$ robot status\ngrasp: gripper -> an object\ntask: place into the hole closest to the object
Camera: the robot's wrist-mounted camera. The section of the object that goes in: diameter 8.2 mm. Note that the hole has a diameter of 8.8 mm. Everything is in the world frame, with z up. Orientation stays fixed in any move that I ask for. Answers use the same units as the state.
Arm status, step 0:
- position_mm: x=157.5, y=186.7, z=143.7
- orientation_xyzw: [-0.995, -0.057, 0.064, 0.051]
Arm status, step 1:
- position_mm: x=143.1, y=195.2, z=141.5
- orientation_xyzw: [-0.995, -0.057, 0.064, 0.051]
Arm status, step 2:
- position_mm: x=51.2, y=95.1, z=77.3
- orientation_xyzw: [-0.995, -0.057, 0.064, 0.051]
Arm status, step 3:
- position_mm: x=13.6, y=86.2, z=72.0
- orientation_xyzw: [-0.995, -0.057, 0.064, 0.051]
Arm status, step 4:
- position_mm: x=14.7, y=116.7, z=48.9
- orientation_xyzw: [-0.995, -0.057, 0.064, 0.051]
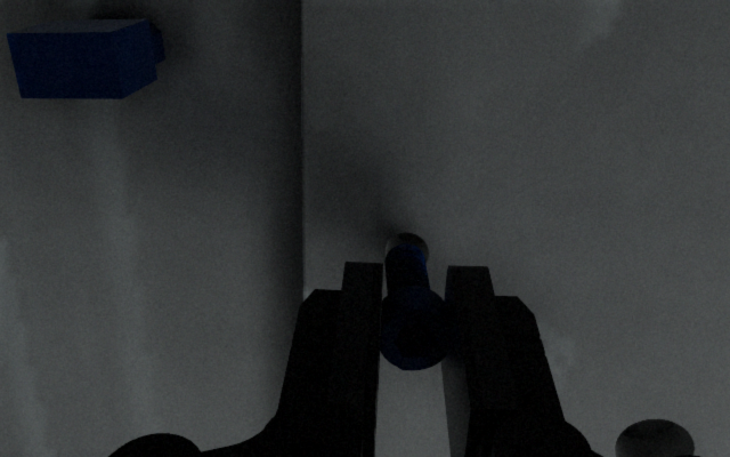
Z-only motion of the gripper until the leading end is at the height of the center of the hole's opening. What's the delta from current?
x=0.0, y=0.0, z=-4.7

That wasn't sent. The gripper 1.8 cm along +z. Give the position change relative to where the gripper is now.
x=0.0, y=0.0, z=18.0

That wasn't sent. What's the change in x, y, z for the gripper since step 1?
x=-128.4, y=-78.5, z=-92.6
